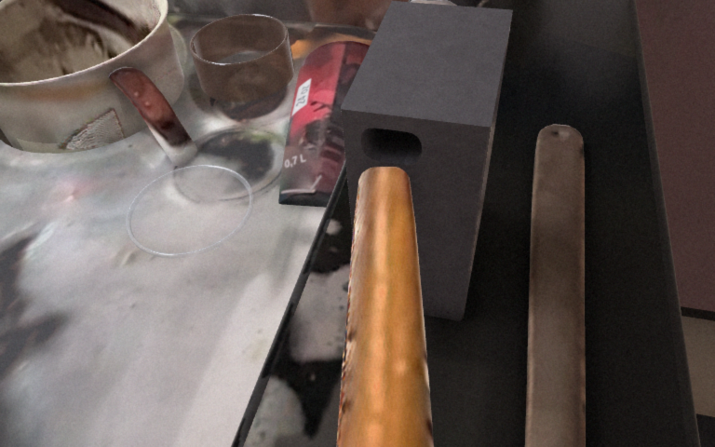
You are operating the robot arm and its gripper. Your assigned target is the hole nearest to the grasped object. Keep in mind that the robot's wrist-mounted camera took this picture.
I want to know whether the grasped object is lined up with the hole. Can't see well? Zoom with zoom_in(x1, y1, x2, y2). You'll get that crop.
zoom_in(260, 70, 630, 440)
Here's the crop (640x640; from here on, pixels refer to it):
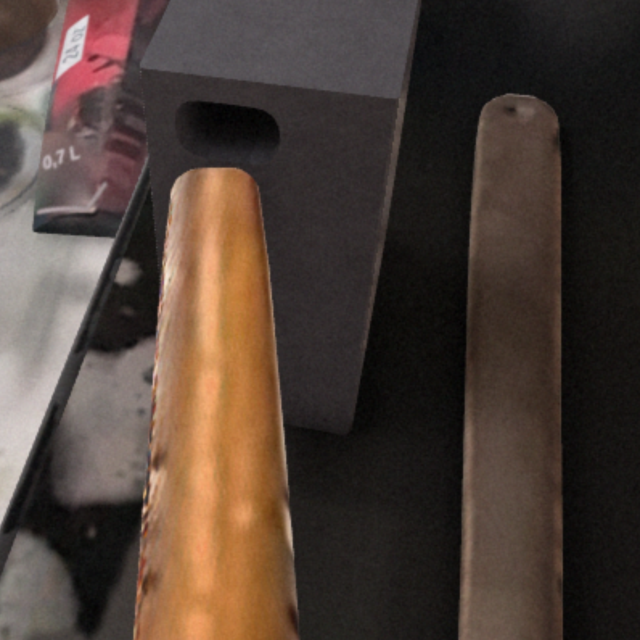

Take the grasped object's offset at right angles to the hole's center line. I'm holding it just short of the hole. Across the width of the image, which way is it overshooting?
To the right.

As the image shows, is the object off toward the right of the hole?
Yes

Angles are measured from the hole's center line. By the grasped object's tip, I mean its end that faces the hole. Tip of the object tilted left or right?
Left

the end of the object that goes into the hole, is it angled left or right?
left

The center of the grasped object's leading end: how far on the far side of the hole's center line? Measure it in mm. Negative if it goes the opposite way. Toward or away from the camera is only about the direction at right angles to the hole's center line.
-3

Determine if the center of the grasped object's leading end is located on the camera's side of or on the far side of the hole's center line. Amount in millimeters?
camera's side, 3 mm
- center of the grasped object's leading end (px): [215, 188]
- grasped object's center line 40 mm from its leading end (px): [217, 478]
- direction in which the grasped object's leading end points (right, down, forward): [0.03, -0.77, 0.64]
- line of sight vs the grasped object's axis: 45°
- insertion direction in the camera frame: [0.26, -0.72, 0.64]
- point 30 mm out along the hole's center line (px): [168, 296]
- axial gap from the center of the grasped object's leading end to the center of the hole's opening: 14 mm
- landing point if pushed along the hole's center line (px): [239, 118]
